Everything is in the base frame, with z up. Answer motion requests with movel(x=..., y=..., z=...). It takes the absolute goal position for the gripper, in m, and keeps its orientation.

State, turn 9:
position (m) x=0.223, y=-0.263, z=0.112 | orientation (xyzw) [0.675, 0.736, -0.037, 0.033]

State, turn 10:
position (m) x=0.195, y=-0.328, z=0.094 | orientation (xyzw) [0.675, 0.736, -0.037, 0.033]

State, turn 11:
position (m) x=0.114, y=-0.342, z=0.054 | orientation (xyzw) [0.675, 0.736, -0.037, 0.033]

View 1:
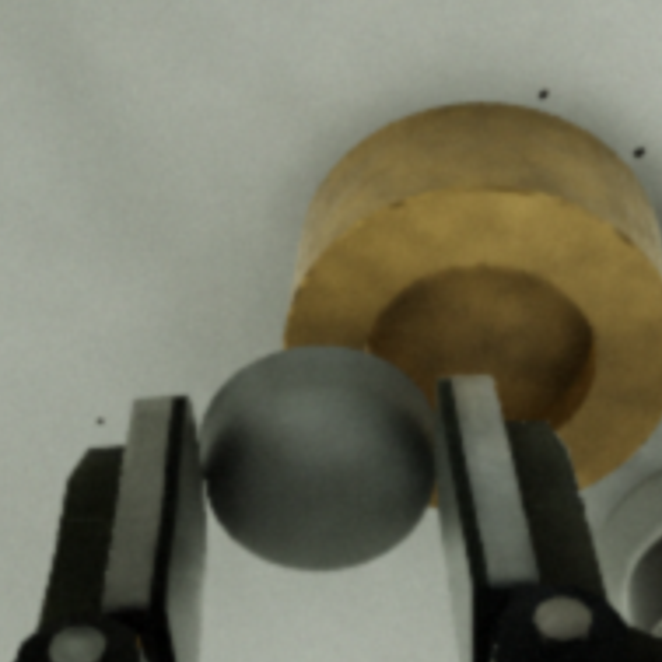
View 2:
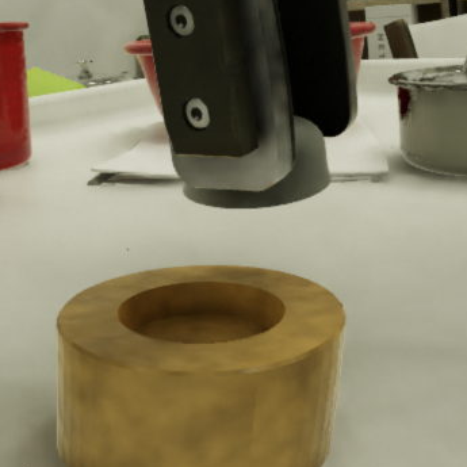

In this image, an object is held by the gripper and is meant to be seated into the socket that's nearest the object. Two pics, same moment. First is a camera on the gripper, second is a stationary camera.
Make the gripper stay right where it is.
movel(x=0.114, y=-0.342, z=0.054)
